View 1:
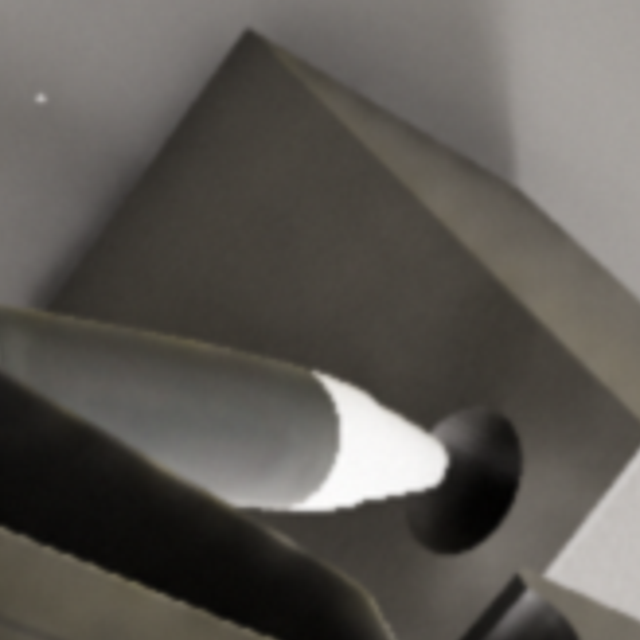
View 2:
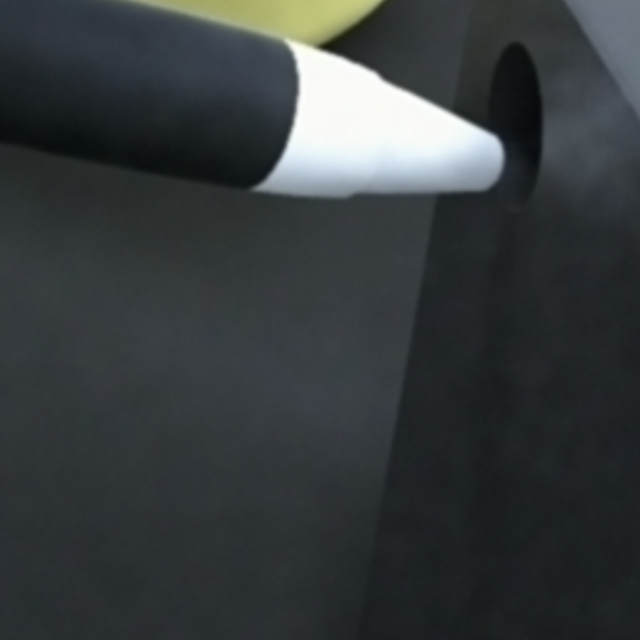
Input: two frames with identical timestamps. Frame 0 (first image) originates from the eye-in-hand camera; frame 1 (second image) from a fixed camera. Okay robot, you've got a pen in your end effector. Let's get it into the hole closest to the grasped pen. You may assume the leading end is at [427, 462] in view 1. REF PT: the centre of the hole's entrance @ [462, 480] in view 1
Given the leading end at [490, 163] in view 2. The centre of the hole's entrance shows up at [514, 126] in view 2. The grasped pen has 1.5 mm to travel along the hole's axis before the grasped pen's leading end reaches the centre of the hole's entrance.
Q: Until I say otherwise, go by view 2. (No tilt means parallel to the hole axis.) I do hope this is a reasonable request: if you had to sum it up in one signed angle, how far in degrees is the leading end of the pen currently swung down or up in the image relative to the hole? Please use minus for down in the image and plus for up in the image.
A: -11.2°
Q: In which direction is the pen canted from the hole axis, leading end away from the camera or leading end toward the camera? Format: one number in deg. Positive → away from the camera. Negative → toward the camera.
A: 12.9
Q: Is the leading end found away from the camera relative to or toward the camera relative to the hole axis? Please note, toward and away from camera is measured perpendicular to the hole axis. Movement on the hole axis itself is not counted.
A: away
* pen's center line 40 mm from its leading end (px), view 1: [86, 401]
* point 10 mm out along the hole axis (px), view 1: [373, 435]
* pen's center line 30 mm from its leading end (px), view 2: [99, 77]
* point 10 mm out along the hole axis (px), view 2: [377, 127]
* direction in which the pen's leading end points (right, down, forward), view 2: [0.80, 0.24, 0.56]
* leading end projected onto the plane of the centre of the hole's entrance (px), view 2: [511, 163]
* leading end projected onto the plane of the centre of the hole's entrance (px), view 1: [440, 469]
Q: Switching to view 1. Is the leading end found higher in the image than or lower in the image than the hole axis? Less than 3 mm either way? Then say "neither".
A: neither
